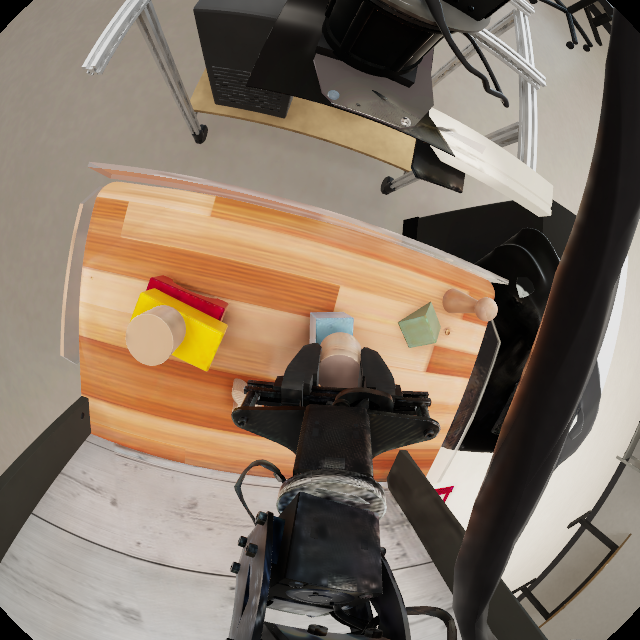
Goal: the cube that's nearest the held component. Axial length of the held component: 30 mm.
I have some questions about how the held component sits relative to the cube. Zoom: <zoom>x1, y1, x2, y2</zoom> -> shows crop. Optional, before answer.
<zoom>280, 300, 380, 400</zoom>
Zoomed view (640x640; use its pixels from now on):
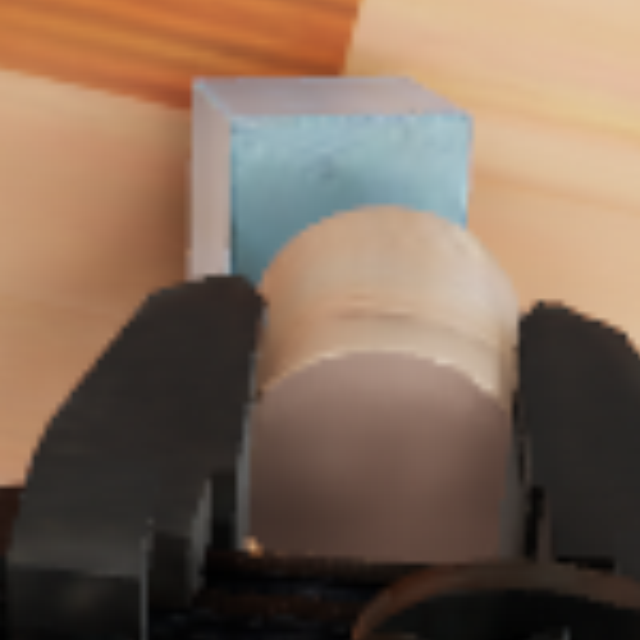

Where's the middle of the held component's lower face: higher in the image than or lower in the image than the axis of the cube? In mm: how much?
lower, 4 mm

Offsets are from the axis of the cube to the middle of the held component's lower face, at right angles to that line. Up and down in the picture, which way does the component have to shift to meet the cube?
Up

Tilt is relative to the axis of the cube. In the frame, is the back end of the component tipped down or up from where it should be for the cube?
down

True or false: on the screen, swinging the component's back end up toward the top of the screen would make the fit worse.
False

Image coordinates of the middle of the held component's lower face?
(386, 325)

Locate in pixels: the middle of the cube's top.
(350, 242)

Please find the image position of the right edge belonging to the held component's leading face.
(520, 334)

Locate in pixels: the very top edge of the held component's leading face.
(388, 203)

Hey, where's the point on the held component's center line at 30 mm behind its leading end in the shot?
(378, 478)

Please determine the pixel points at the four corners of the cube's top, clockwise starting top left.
(229, 117), (475, 112), (463, 359), (225, 371)

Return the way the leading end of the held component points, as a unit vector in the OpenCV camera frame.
[0.08, -0.39, 0.92]

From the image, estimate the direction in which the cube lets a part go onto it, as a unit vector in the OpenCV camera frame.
[-0.20, -0.20, 0.96]

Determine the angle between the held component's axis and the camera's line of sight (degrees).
29 degrees

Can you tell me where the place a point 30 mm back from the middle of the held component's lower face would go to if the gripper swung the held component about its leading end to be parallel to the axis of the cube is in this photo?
(471, 419)

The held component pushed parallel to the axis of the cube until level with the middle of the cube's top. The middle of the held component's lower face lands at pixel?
(342, 276)
